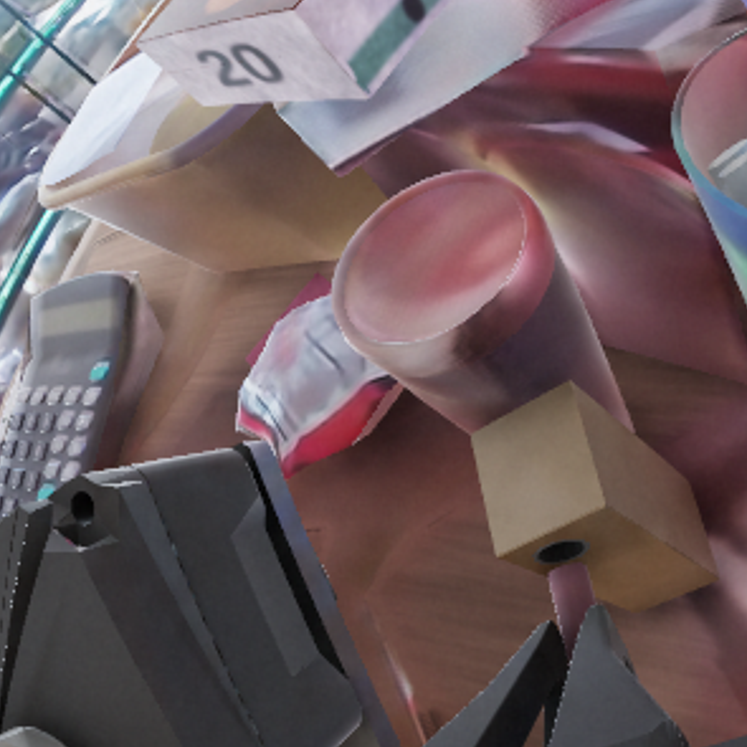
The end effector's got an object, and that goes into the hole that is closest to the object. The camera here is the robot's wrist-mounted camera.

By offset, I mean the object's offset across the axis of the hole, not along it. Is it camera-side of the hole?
No.

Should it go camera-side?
Yes.
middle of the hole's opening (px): [561, 552]
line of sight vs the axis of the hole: 67°
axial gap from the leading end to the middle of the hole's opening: 3.5 mm
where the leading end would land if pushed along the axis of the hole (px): [564, 559]
